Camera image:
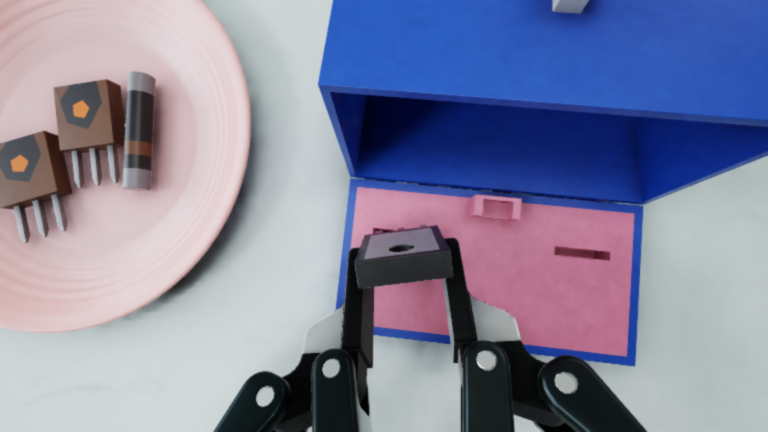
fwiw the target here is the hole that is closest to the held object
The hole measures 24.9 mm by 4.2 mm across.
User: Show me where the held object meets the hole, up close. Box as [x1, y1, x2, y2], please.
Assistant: [350, 140, 490, 280]
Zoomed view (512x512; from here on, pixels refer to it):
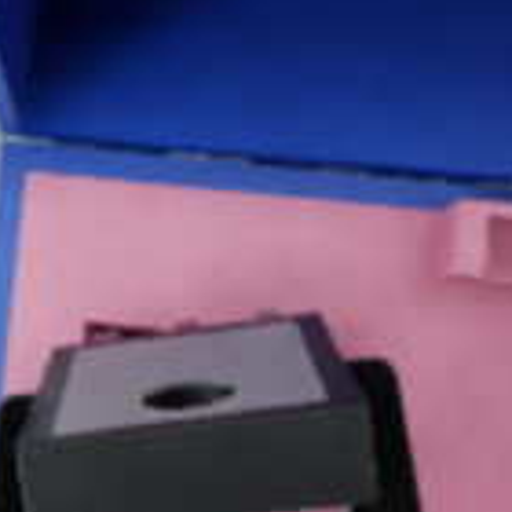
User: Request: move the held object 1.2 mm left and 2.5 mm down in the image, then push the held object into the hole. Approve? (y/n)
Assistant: No. Tilt the held object's top 16° up in the image, pivoting on its leading end. Turn it 14° clockwise, as seen from its top. Then make that move, and slide it straight in.
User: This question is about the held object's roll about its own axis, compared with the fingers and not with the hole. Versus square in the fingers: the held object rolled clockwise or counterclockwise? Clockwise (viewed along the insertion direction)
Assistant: counterclockwise
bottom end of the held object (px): (187, 324)
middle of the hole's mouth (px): (178, 345)
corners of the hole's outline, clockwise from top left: (84, 318), (276, 338), (273, 371), (80, 351)
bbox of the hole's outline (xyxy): [80, 318, 276, 371]
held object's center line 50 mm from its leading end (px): (195, 459)
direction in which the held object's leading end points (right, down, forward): [0.03, -0.20, 0.98]
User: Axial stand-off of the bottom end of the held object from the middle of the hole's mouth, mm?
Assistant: Unclear from nearly end-on: about 0 to 17 mm. A look from the side would settle it.
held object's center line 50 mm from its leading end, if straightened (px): (187, 302)
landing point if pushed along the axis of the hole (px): (187, 325)
